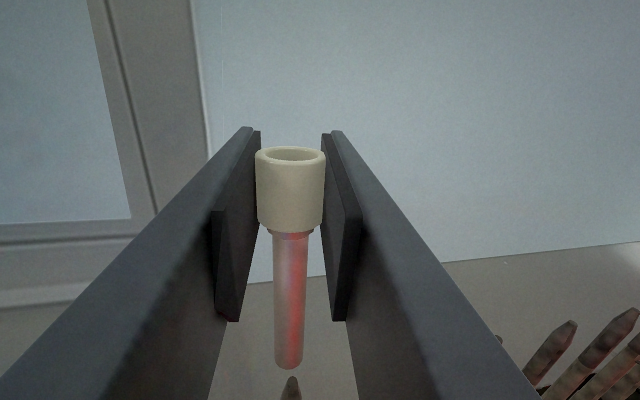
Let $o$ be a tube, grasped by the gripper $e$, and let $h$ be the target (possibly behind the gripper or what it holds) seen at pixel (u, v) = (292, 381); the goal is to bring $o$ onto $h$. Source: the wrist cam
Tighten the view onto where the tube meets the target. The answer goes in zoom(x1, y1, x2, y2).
zoom(220, 280, 340, 400)
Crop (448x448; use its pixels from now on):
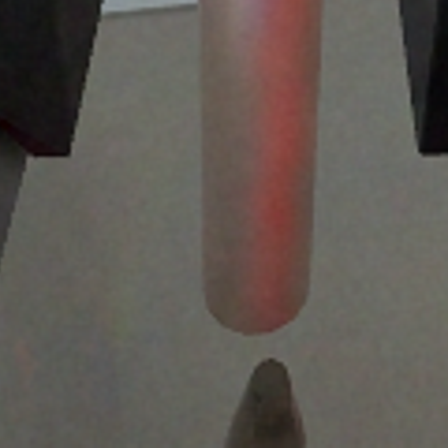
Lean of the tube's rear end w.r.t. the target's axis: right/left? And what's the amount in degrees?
2 deg left
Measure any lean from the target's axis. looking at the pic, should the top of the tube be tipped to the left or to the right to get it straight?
right
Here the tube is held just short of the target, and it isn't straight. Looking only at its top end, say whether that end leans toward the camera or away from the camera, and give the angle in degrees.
Away from the camera, 5°
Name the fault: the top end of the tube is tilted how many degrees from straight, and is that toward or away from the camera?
5 degrees away from the camera
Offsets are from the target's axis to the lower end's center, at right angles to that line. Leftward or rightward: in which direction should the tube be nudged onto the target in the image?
Rightward
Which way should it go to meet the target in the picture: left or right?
Right
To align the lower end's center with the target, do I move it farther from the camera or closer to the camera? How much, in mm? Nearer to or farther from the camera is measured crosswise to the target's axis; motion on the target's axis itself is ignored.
9.1 mm closer
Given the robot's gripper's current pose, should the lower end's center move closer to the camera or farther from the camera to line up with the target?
closer
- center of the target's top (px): (270, 378)
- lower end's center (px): (257, 283)
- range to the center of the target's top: 12.8 cm
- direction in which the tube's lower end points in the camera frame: [-0.06, 0.92, 0.39]
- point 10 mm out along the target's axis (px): (275, 323)
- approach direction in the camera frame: [-0.09, 0.88, 0.47]
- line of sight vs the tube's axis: 37 deg
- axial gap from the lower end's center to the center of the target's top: 1.7 mm
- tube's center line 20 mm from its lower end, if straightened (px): (264, 165)
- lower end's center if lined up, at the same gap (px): (271, 369)
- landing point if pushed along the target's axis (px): (256, 292)
